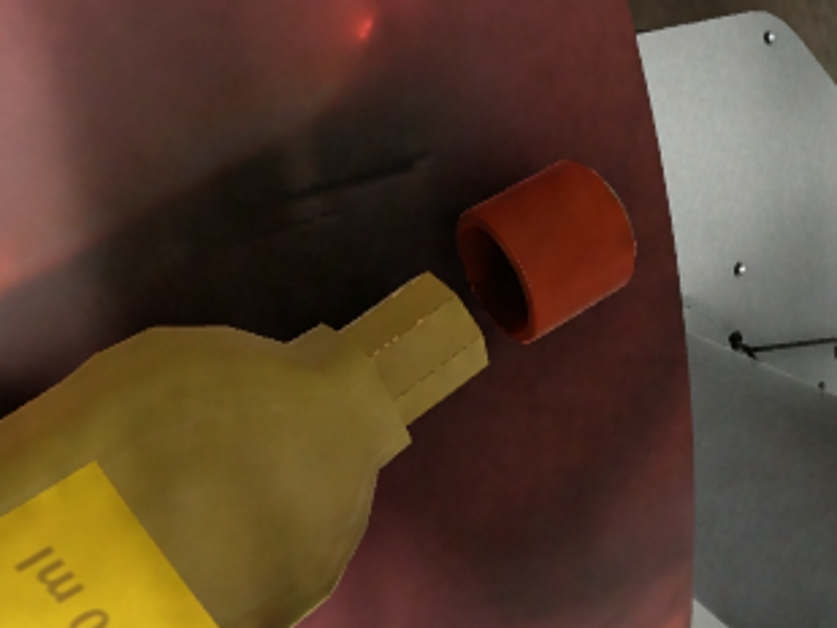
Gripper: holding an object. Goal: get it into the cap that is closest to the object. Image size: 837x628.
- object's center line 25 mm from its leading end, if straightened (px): (286, 405)
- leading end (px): (451, 319)
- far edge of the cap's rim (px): (474, 290)
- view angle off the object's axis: 72 degrees

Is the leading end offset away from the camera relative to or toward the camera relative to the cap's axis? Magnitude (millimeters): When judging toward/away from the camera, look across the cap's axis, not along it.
2 mm toward

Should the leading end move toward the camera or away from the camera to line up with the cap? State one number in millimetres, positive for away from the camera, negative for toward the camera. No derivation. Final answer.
2
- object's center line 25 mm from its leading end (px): (299, 428)
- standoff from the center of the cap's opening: 9 mm

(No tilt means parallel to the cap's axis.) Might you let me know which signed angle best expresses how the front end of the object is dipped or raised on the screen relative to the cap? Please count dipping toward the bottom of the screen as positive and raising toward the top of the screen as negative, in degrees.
-8°

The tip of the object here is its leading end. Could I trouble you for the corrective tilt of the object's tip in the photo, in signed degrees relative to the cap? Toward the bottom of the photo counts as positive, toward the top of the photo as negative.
+8°
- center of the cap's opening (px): (492, 280)
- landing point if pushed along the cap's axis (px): (504, 290)

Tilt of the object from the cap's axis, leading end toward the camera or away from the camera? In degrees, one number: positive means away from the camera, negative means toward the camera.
1
